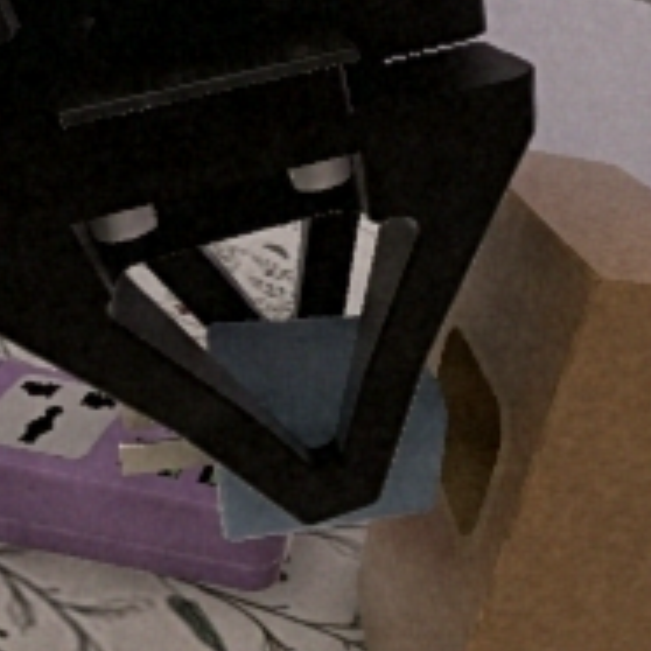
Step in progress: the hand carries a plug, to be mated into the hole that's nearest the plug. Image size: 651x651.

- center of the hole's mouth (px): [458, 425]
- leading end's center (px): [413, 407]
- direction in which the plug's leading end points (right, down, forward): [0.94, -0.07, 0.33]
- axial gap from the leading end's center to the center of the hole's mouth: 8 mm
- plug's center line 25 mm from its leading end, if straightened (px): [289, 400]
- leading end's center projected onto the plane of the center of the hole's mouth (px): [449, 409]

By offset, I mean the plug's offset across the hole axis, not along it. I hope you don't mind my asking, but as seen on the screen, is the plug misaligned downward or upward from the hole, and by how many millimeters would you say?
Upward, 3 mm

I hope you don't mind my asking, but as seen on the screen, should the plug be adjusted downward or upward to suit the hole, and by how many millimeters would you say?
Downward, 3 mm

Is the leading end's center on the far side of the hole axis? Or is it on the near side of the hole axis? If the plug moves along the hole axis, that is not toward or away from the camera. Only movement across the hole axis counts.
far side

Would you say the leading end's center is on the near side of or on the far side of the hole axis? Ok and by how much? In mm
6 mm to the far side

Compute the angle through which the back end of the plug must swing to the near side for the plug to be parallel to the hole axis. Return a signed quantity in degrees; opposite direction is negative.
-1.5

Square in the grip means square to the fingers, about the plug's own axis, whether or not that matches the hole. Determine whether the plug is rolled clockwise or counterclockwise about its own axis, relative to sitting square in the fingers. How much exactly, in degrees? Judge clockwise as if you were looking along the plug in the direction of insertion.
0.1° counterclockwise

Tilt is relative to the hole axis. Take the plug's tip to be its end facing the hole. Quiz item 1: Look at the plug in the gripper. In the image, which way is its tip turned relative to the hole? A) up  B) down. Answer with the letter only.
A
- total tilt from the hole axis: 8.9°
